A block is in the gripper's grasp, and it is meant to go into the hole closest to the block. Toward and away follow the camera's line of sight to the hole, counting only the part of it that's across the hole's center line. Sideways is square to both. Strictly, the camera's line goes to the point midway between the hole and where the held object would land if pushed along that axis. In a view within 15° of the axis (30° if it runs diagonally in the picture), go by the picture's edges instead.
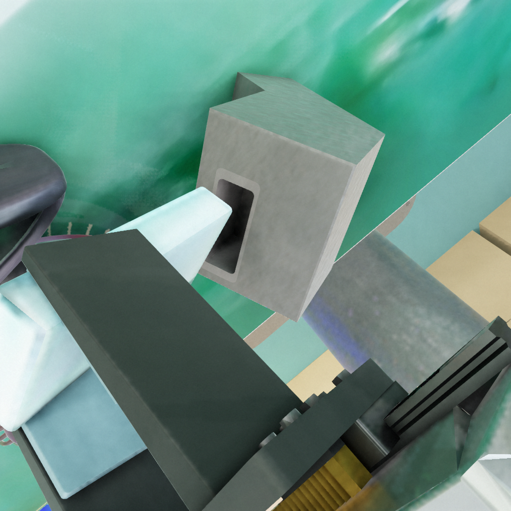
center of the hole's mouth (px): [226, 228]
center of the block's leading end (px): [196, 237]
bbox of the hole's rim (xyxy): [202, 177, 255, 275]
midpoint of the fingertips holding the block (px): [63, 312]
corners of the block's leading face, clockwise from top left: [202, 183], [235, 208], [191, 285], [162, 263]
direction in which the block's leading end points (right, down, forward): [0.39, -0.37, 0.84]
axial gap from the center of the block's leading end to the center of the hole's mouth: 29.1 mm
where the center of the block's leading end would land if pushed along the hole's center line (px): [230, 212]
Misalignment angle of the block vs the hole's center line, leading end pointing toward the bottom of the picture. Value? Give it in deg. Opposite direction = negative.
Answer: 1.3
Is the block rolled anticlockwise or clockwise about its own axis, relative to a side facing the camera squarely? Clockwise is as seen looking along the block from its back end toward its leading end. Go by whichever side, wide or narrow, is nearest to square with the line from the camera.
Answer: anticlockwise
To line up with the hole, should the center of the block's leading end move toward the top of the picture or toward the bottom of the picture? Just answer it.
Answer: down
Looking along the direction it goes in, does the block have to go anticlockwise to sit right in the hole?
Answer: Yes
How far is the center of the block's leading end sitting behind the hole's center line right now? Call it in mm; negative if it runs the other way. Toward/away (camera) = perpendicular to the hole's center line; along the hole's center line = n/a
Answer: -7.2
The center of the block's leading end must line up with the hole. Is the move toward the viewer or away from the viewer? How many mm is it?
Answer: 7.2 mm away
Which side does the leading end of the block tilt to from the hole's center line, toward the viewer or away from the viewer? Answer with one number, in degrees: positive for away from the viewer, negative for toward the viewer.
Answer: 3.8
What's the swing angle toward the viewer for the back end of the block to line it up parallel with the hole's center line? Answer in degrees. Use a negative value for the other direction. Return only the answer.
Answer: -3.8
